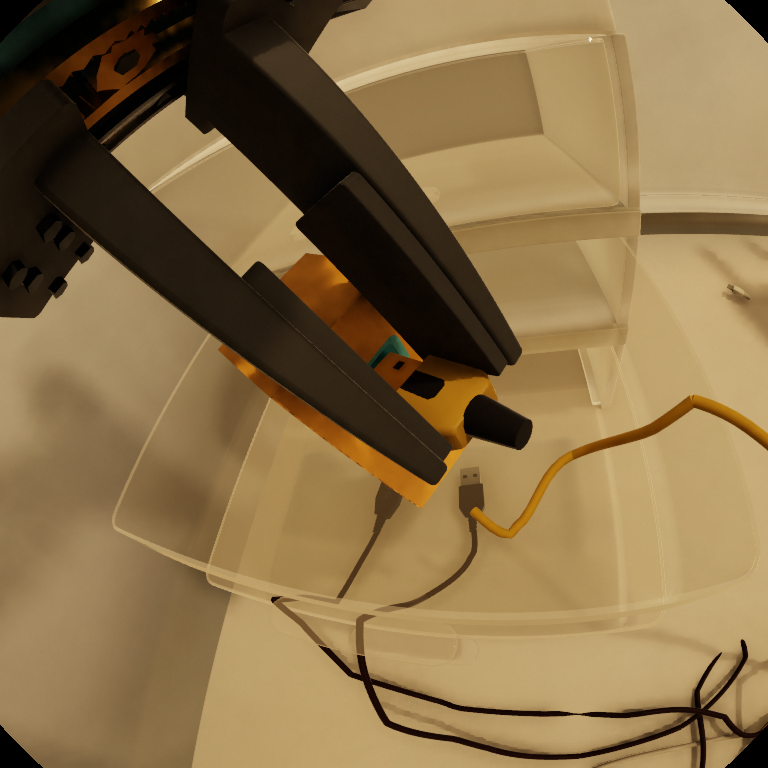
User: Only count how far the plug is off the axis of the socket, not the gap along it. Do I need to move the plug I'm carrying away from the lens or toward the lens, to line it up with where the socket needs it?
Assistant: I need to move it away from the lens.

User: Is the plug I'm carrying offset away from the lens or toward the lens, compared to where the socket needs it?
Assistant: It's offset toward the lens.

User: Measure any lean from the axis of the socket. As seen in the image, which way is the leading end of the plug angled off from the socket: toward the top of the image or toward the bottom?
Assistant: bottom

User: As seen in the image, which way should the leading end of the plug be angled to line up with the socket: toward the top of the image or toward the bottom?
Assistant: top

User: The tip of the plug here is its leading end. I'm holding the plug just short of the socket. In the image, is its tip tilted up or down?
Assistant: Down

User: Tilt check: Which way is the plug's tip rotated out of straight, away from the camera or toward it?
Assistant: The tip is rotated 9.0° away from the camera.

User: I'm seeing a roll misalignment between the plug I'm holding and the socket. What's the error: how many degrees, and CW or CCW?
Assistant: 5.6° CW

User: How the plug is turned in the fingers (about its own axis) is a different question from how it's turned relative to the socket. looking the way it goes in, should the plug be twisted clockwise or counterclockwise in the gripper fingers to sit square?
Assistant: counterclockwise

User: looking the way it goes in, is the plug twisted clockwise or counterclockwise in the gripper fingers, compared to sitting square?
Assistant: clockwise

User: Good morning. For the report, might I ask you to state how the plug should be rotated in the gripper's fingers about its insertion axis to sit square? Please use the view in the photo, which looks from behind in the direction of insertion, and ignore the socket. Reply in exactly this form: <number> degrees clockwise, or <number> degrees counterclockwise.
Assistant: 6.3 degrees counterclockwise

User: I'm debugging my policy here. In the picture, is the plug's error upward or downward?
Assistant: Upward
